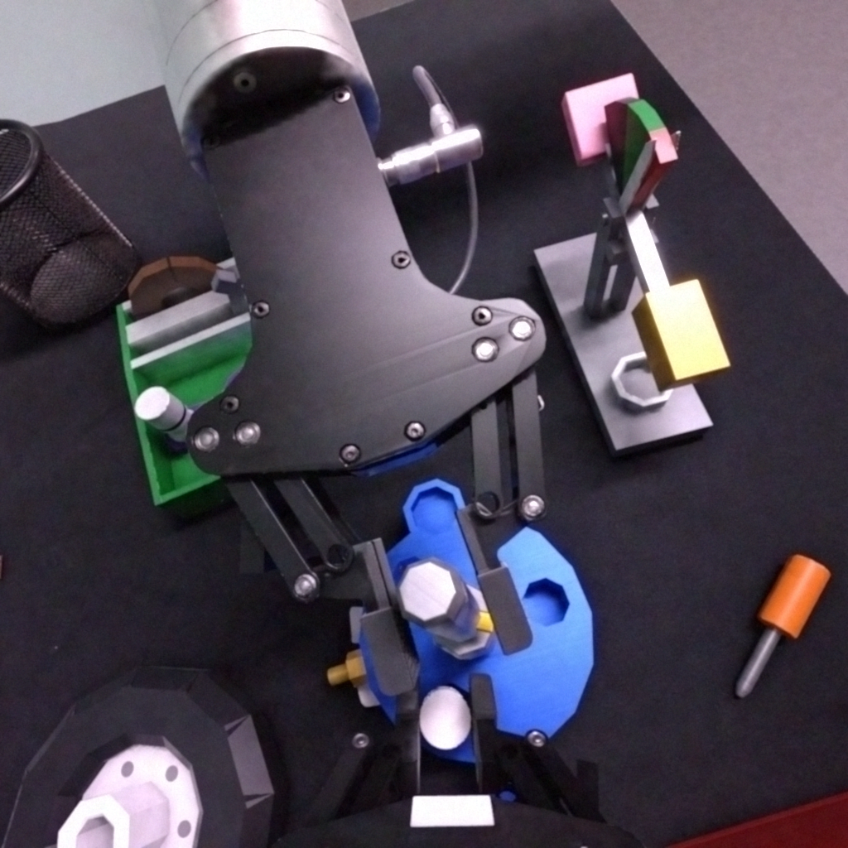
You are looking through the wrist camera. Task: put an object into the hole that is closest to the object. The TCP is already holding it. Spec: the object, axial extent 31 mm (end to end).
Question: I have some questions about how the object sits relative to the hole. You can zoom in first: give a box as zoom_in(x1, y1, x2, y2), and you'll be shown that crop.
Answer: zoom_in(400, 670, 500, 770)
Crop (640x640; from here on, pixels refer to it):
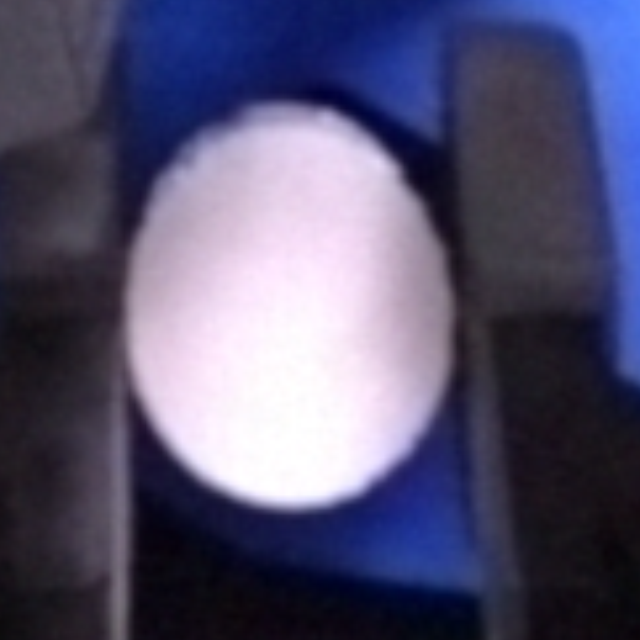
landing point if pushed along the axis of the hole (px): (288, 261)
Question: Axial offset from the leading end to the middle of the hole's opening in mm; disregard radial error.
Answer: Can't tell exactly from nearly end-on: roughly 0 to 8 mm. A look from the side would help.
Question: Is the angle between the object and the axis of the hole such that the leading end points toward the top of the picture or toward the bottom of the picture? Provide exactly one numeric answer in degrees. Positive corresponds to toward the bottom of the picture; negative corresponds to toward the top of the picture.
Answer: 0
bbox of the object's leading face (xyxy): [140, 105, 426, 431]
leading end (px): (283, 265)
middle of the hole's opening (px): (321, 256)
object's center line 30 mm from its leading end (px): (288, 310)
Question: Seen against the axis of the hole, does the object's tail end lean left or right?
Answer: right
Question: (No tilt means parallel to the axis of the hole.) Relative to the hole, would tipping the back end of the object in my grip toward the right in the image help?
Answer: No
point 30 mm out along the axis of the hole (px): (260, 302)
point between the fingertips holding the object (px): (284, 171)
